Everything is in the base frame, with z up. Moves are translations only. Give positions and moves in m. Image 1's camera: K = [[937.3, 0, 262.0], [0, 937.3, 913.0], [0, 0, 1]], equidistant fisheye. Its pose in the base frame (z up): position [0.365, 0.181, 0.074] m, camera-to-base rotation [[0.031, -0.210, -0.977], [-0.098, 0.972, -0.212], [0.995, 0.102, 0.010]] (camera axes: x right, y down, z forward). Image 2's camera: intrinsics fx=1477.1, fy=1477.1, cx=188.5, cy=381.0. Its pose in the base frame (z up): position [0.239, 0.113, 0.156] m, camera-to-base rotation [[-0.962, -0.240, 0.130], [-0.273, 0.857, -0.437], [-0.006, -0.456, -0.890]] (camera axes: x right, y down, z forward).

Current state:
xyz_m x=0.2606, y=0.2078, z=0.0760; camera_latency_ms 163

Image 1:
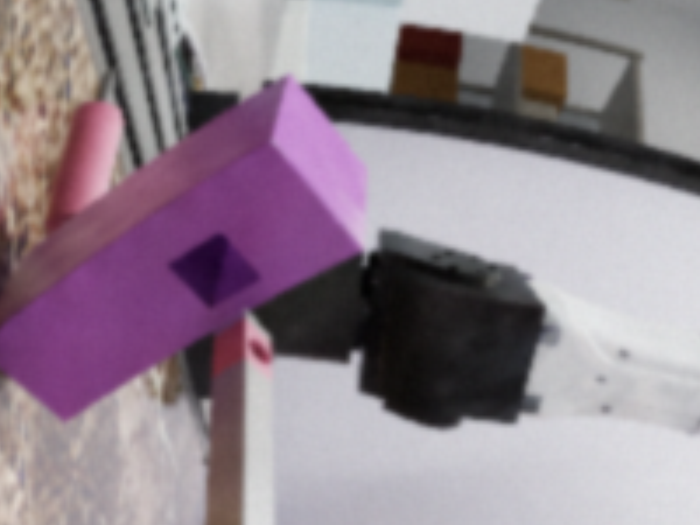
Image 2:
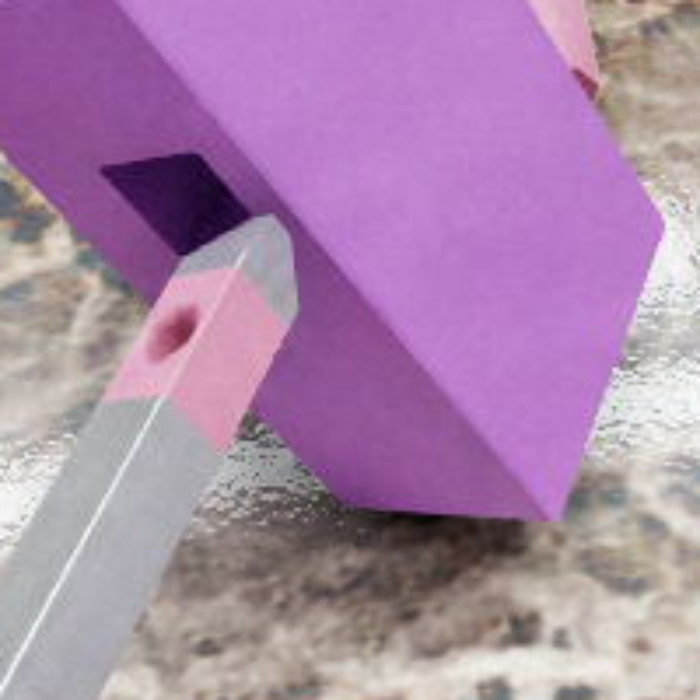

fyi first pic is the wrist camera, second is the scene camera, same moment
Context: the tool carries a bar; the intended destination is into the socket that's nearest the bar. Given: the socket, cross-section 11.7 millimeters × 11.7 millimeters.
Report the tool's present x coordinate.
0.2606
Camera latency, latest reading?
163 ms
